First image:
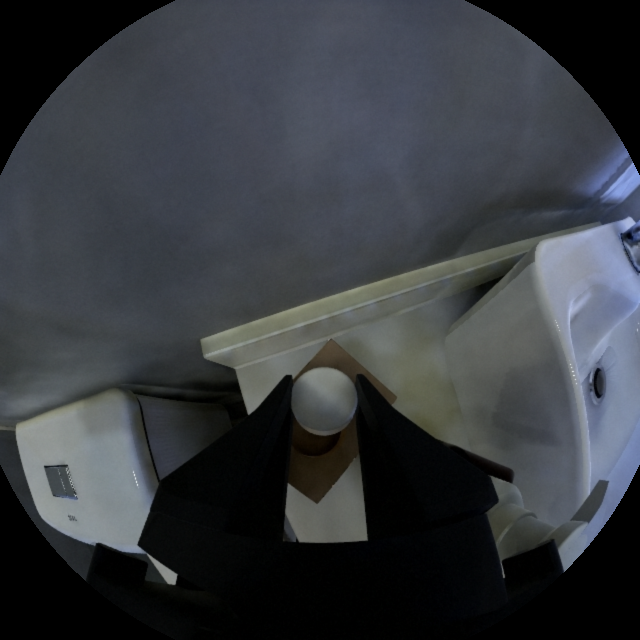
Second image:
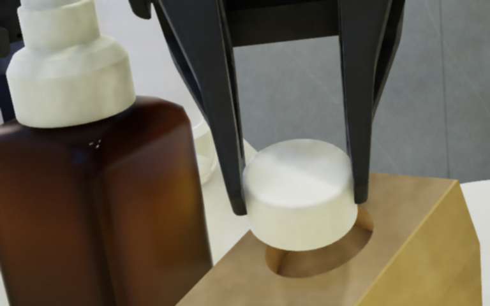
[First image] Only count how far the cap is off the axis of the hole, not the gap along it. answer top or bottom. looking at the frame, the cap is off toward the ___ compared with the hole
top

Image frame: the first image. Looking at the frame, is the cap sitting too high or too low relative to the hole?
Too high

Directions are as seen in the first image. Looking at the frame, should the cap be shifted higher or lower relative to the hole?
Lower

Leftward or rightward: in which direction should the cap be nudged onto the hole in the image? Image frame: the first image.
Rightward

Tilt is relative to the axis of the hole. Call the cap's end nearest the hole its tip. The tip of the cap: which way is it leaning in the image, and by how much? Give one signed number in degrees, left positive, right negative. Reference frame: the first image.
-15°

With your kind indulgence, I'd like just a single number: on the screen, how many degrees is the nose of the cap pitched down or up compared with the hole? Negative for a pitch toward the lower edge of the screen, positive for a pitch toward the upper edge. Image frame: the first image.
-9°

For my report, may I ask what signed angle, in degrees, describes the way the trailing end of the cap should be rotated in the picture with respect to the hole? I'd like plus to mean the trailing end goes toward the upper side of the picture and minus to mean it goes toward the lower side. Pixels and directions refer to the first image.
-9°

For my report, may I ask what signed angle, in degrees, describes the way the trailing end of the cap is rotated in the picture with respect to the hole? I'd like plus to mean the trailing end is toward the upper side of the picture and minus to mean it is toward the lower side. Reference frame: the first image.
+9°
